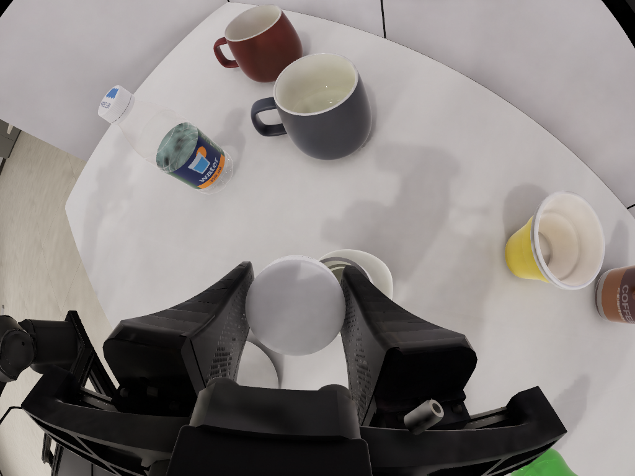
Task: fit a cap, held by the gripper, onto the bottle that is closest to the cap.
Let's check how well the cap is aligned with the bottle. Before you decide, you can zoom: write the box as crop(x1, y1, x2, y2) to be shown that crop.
crop(240, 180, 450, 390)
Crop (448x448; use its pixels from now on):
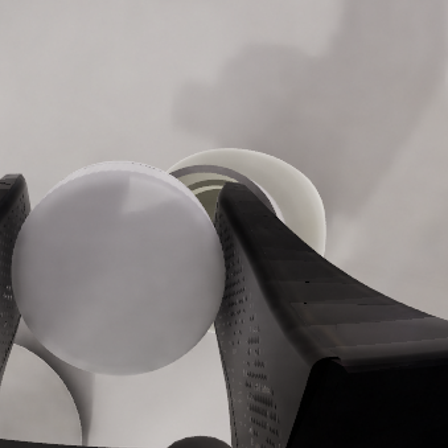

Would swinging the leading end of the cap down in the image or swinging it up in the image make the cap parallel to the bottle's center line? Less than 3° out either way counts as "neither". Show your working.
Leading end at [120, 256]
10 mm back along its center line: [118, 268]
If it were straight, that would be at [103, 257]
The difference has a component of 11.0 px down in the image
At about 5.33 px/mm, that's 11.0 / 5.33 = 2.1 mm
Its rear end leans asin(2.1 / 10) = 12° that way, so its leading end points up in the image
Answer: down

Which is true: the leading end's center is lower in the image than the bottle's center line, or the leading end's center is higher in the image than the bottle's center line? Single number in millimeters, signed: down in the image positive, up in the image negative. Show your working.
Leading end at [120, 256], bottle at [202, 243]
Gap along the axis ≈ 8.7 mm
Pushed straight on, it lands at [133, 255]
Its miss has a component of 12.5 px down in the image
Scale that way ≈ 4.67 px/mm
Offset = 12.5 / 4.67 = 2.7 mm
Answer: 2.7
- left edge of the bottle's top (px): [126, 242]
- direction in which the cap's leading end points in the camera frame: [-0.05, -0.01, 1.00]
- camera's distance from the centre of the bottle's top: 12.5 cm
